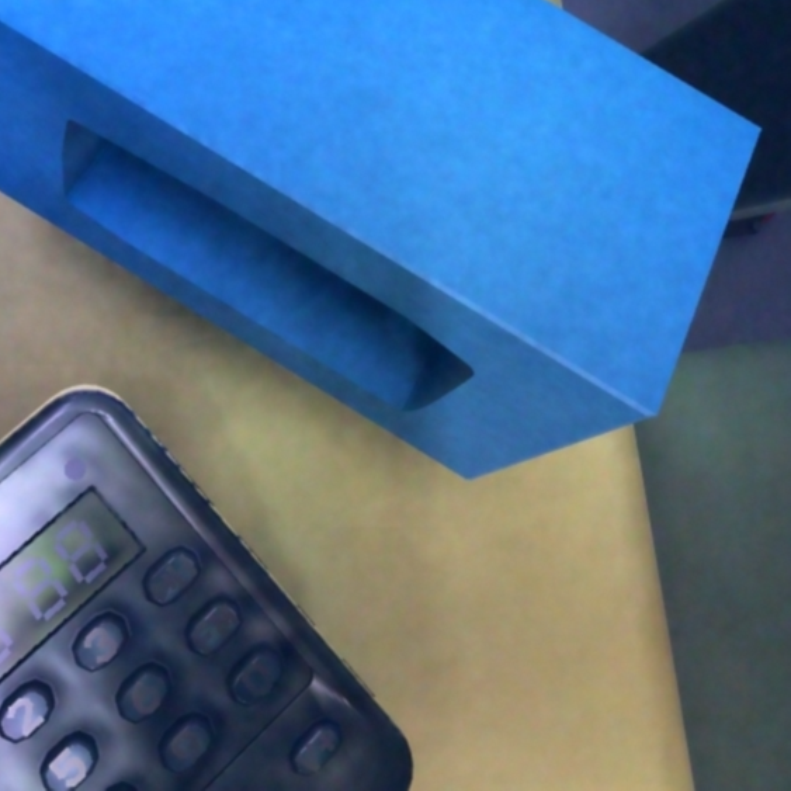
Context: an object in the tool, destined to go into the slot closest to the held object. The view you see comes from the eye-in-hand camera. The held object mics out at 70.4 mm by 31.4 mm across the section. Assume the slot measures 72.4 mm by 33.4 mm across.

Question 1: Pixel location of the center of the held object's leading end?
(252, 550)

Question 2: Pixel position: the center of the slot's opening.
(252, 276)

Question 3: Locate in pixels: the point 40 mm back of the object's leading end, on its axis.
(27, 761)

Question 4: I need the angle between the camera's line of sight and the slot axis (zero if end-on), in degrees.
67 degrees

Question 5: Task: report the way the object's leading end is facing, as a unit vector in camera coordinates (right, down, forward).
[0.75, -0.63, 0.22]

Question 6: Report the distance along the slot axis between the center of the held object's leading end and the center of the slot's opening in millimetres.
36.8 mm

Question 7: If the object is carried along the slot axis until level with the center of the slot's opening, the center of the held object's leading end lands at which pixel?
(364, 341)

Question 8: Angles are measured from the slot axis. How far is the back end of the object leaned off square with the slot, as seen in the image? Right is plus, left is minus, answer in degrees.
-18°

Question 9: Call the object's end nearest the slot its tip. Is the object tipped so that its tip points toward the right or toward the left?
Its tip points toward the right.

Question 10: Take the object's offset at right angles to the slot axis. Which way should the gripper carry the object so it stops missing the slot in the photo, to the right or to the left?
It should carry it to the left.

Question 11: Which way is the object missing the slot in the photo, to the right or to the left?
It's missing it to the right.

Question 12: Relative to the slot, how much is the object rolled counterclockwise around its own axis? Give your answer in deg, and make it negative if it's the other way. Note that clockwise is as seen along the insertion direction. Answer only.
-8

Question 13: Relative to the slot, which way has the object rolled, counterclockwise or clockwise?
clockwise

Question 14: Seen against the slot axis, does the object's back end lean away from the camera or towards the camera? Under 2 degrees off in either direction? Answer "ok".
away

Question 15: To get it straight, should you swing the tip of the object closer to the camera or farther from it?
farther

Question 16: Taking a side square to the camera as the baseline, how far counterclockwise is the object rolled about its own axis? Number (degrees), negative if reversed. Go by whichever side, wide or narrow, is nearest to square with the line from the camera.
-14
